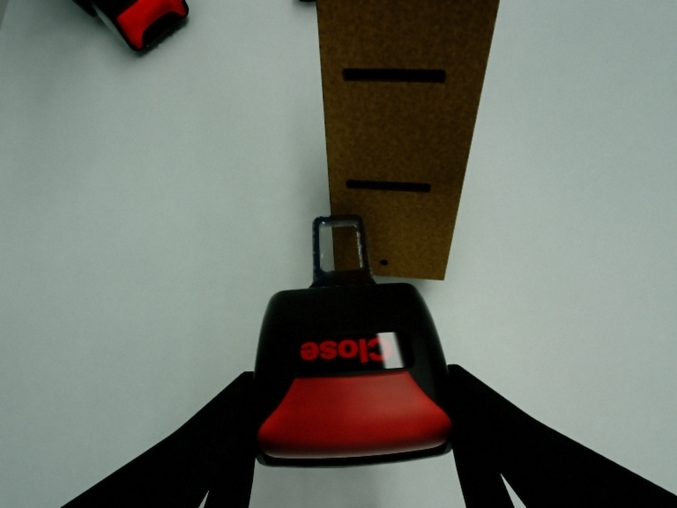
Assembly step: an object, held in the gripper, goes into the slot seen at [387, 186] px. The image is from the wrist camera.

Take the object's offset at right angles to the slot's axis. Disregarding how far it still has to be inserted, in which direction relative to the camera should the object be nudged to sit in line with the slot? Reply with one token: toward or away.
toward
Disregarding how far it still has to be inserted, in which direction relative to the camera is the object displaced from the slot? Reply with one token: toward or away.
away
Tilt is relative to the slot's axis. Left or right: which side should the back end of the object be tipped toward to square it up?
Left
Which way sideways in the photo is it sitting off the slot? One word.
left
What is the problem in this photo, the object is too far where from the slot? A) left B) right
A
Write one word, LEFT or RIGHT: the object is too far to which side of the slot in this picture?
LEFT
